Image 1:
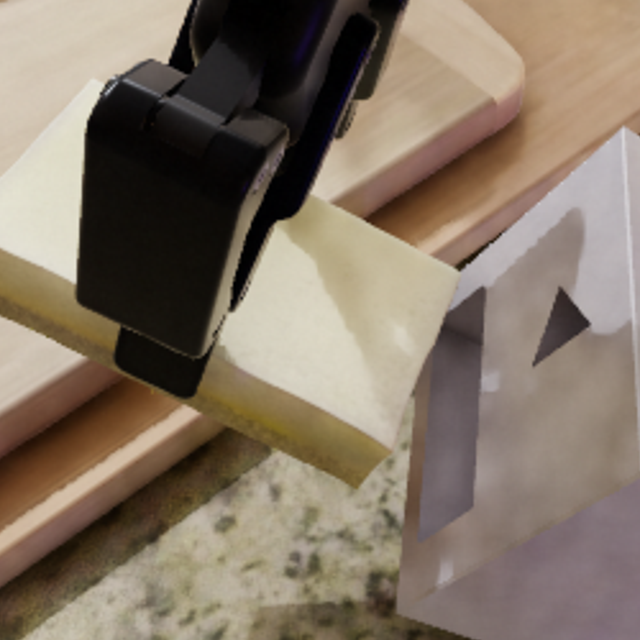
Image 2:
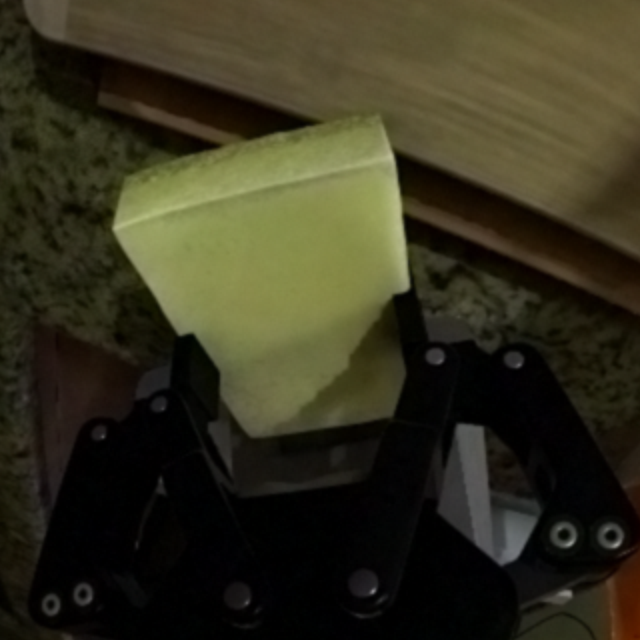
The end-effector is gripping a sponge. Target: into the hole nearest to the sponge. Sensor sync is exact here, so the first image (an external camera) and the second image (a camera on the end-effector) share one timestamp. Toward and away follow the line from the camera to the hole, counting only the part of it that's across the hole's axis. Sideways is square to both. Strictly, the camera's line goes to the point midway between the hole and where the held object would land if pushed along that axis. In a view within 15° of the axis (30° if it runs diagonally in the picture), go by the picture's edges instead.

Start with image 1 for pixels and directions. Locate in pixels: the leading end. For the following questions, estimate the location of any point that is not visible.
(416, 376)

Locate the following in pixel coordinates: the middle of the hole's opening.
(453, 406)

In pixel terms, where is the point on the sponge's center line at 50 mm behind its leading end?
(249, 290)

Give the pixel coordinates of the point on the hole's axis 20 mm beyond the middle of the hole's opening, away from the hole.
(390, 378)

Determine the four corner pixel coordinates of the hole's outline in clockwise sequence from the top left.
(435, 323), (486, 279), (475, 508), (416, 544)

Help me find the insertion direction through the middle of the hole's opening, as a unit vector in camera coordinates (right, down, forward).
[0.82, 0.38, 0.43]

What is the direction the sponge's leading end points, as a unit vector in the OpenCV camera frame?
[0.88, 0.46, 0.12]

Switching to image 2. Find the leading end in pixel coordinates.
(335, 403)

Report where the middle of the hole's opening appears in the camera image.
(334, 417)

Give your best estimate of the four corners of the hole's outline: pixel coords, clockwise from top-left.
(257, 406), (412, 367), (422, 427), (261, 461)

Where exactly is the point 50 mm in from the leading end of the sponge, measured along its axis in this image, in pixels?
(305, 327)

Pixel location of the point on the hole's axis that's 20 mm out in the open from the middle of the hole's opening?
(312, 405)

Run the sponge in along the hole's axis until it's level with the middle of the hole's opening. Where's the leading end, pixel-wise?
(346, 409)

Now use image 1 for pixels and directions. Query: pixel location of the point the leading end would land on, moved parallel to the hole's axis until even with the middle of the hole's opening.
(450, 391)

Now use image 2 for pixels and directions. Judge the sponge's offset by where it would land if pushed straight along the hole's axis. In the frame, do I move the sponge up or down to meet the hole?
down

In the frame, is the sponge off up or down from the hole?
up

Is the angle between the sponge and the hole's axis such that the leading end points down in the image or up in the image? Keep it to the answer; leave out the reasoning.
down

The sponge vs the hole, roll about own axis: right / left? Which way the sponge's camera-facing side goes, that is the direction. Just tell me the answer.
right

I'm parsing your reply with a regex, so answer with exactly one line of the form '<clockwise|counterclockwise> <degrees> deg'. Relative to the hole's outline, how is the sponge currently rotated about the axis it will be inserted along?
counterclockwise 3 deg

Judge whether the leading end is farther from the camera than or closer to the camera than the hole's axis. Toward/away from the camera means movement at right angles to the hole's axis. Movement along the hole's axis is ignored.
closer

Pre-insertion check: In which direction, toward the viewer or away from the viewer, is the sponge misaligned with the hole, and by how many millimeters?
Toward the viewer, 3.2 mm

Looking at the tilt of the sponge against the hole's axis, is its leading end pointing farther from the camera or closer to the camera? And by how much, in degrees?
farther, 3°

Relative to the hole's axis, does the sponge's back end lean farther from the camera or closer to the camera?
closer

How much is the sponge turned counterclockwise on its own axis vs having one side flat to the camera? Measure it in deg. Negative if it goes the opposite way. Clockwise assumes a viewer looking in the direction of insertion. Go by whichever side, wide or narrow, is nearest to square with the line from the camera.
-13

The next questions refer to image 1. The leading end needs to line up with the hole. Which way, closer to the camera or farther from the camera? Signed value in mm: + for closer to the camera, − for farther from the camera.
5.2
